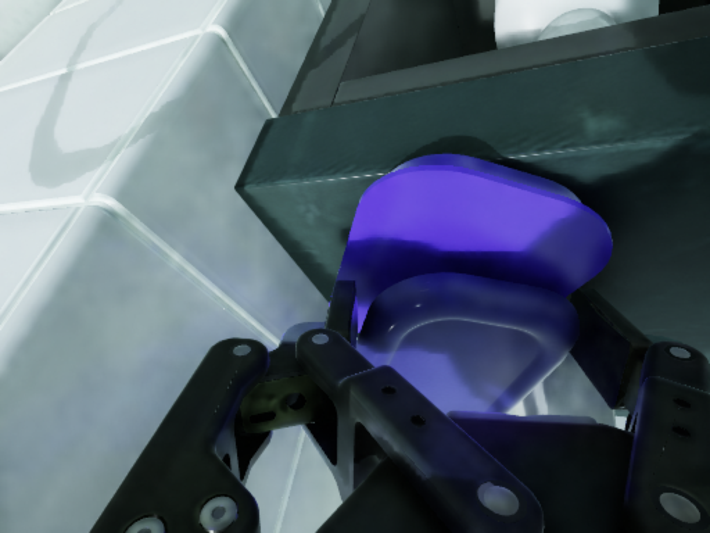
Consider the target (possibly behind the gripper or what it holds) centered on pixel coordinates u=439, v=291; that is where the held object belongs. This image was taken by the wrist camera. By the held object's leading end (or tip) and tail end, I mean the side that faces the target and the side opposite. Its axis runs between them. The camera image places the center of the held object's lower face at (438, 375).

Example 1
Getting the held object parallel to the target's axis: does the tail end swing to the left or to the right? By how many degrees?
Left, 10°
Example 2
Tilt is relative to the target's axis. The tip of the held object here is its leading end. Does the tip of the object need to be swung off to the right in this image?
Yes.
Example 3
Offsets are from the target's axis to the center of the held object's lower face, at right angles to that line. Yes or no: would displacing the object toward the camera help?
Yes
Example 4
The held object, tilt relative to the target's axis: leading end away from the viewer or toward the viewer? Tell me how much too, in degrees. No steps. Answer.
Away, 12°
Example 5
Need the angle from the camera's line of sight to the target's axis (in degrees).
61°
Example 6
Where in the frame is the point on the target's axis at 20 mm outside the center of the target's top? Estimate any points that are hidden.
(431, 346)
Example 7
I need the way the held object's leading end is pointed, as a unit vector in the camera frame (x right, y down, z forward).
[0.05, -0.72, 0.69]
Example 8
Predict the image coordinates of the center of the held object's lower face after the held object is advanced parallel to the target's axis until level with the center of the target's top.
(443, 333)
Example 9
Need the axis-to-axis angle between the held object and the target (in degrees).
16°
